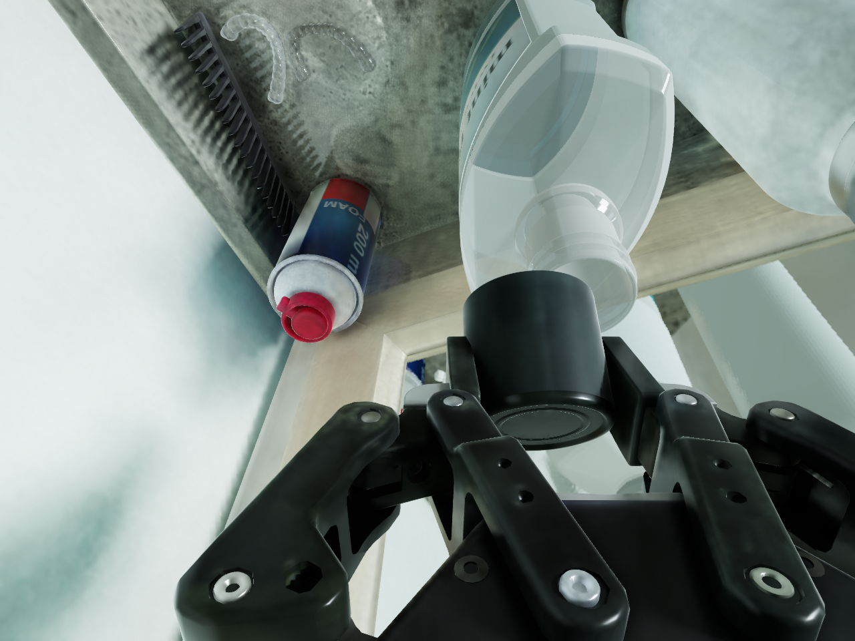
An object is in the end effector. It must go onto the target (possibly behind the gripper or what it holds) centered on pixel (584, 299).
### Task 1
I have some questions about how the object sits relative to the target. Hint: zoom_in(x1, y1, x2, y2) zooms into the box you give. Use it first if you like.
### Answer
zoom_in(380, 180, 790, 590)
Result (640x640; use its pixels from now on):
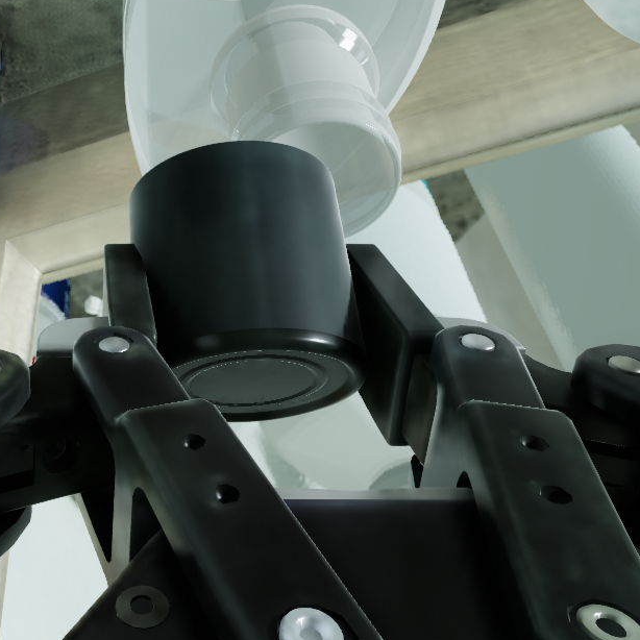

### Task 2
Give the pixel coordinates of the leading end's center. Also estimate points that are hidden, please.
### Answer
x=229, y=199

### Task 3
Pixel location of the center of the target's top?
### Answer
x=318, y=186

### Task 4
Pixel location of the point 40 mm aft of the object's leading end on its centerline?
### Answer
x=251, y=384

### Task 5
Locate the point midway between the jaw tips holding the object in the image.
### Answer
x=232, y=285

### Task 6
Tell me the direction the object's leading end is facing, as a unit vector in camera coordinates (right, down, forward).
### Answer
[0.00, -0.85, 0.52]

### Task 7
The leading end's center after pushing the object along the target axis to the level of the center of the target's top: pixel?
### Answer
x=225, y=175

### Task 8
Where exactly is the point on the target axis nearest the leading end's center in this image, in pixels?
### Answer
x=325, y=209

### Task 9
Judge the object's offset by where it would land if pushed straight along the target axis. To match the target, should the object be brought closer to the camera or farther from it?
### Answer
Farther

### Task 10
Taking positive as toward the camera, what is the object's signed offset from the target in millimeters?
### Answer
+8.0 mm

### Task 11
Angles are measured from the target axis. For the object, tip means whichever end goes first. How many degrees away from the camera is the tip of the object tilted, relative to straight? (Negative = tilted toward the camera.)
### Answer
-19°
